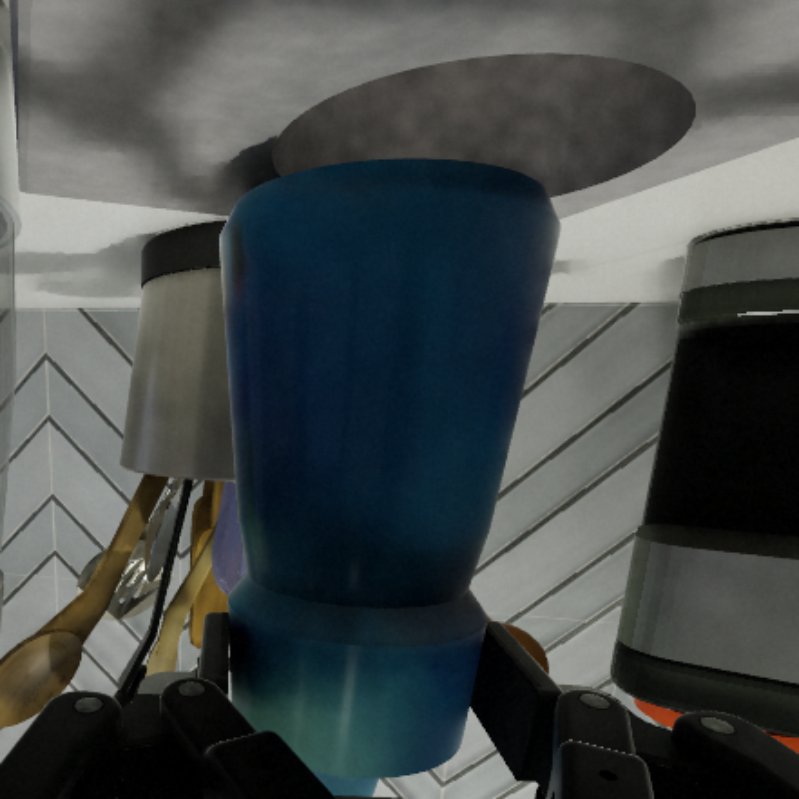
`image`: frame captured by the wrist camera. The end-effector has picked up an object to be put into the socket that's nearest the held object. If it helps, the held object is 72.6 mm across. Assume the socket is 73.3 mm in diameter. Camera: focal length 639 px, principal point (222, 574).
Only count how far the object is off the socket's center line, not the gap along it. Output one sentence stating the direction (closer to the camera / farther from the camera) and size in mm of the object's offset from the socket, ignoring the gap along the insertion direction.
The object is 15.0 mm farther from the camera.
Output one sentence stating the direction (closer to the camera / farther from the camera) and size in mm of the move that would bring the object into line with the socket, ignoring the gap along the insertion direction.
Move it 15.0 mm closer to the camera.
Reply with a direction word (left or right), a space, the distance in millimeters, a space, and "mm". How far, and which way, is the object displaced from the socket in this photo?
left 14.9 mm
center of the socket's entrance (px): (463, 155)
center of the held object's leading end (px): (382, 215)
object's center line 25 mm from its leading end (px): (373, 334)
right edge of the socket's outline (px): (681, 139)
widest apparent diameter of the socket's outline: 427 px
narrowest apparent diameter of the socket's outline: 150 px
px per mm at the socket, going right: 5.5
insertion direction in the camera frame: [0.02, -0.97, -0.25]
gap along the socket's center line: 5.7 mm
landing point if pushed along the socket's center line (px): (385, 186)
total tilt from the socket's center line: 0°
